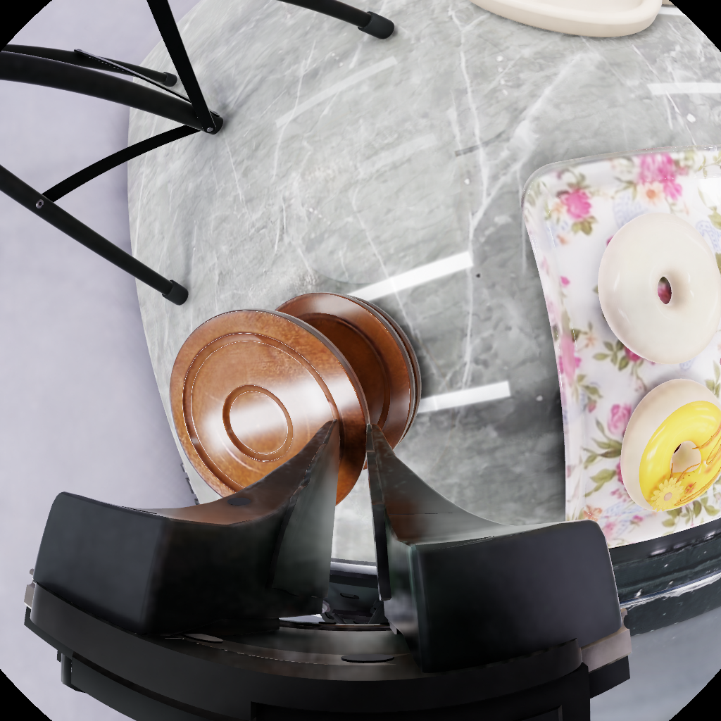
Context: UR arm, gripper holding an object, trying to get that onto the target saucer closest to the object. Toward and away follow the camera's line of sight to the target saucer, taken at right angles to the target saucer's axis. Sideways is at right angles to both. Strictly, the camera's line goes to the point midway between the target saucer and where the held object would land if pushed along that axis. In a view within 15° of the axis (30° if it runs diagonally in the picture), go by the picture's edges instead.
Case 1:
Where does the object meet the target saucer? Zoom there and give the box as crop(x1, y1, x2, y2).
crop(90, 190, 440, 540)
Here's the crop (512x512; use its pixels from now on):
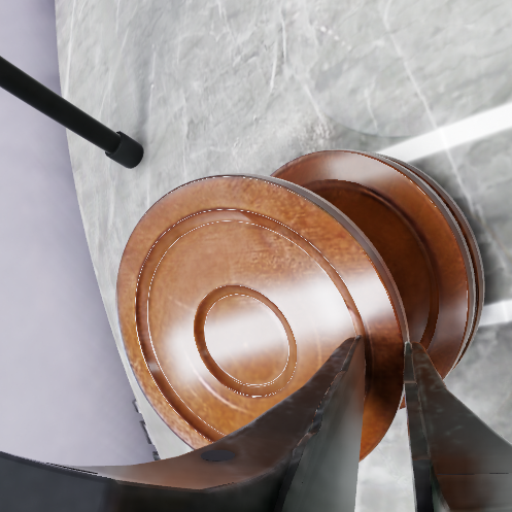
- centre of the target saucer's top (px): [334, 290]
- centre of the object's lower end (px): [253, 334]
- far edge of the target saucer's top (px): [248, 331]
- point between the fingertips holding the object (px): [382, 330]
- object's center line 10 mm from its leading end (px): [239, 345]
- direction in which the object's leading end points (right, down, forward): [0.21, -0.19, 0.96]
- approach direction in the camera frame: [0.42, -0.17, 0.89]

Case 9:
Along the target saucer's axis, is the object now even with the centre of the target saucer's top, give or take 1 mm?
no
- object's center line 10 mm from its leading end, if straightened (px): [234, 344]
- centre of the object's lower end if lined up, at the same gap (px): [270, 319]
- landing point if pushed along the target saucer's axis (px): [318, 303]

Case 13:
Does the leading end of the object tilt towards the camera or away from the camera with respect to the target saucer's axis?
away

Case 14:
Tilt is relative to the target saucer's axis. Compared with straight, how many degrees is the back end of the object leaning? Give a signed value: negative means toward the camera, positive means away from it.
-11°

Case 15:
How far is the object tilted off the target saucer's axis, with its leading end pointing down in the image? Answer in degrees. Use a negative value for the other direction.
-6

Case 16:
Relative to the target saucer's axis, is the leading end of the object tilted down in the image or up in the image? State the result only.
up

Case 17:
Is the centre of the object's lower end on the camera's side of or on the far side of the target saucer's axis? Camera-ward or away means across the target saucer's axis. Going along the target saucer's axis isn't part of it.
far side

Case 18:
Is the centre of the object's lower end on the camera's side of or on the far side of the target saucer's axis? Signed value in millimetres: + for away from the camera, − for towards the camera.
10.7

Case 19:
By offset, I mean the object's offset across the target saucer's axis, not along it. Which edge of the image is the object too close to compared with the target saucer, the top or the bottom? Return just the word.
bottom

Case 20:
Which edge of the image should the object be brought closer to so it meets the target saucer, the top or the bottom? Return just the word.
top
